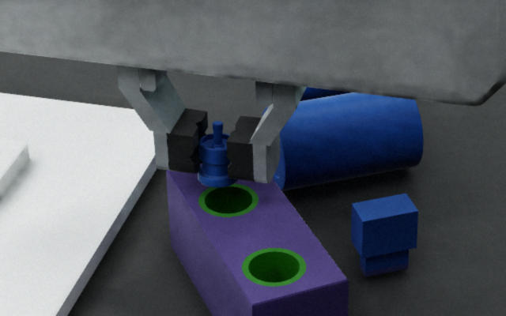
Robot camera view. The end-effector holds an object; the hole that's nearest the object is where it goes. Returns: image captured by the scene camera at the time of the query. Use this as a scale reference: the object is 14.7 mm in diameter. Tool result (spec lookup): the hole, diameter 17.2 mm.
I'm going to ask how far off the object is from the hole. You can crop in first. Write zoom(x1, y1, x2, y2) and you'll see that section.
zoom(130, 100, 280, 250)
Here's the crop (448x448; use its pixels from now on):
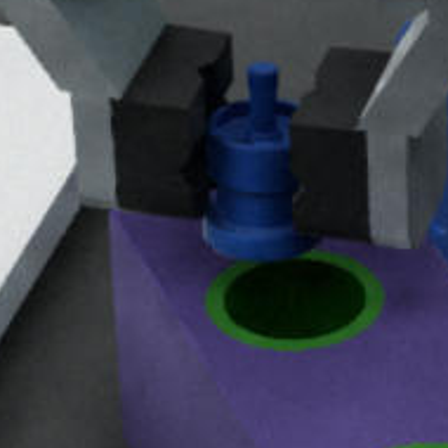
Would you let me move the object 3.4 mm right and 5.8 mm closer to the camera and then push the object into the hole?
Not yet. Tilt the object's top 5° closer to the camera, pivoting on its leading end. Then make that move, and slide it straight in.
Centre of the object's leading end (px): [264, 235]
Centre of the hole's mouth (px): [294, 298]
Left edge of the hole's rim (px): [223, 301]
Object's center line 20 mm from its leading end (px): [262, 85]
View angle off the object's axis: 62°
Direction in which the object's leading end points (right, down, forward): [0.00, 0.89, 0.46]
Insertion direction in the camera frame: [0.02, 0.84, 0.54]
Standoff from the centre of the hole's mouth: 5.5 mm
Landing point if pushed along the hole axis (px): [265, 272]
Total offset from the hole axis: 6.7 mm
